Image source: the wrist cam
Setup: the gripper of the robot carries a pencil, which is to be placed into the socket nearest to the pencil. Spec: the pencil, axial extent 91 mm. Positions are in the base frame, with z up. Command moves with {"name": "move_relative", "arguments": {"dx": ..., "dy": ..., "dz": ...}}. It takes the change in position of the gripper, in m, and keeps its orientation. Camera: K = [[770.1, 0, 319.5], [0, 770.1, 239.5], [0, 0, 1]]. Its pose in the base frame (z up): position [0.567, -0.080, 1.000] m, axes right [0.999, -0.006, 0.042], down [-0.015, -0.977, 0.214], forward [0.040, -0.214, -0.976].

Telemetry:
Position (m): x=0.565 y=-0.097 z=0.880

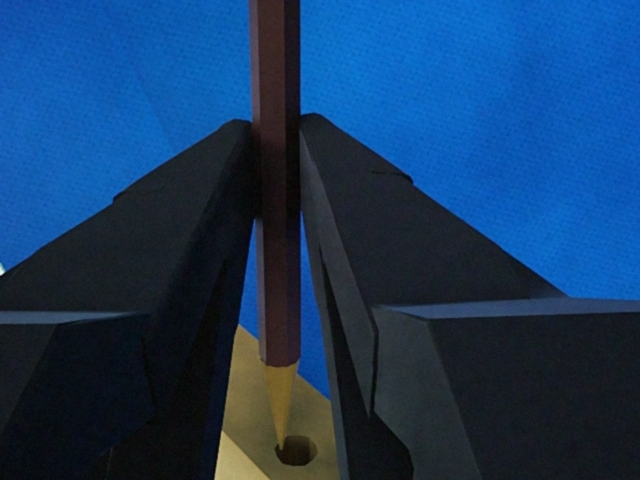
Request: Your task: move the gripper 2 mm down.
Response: {"name": "move_relative", "arguments": {"dx": 0.000, "dy": 0.000, "dz": -0.002}}
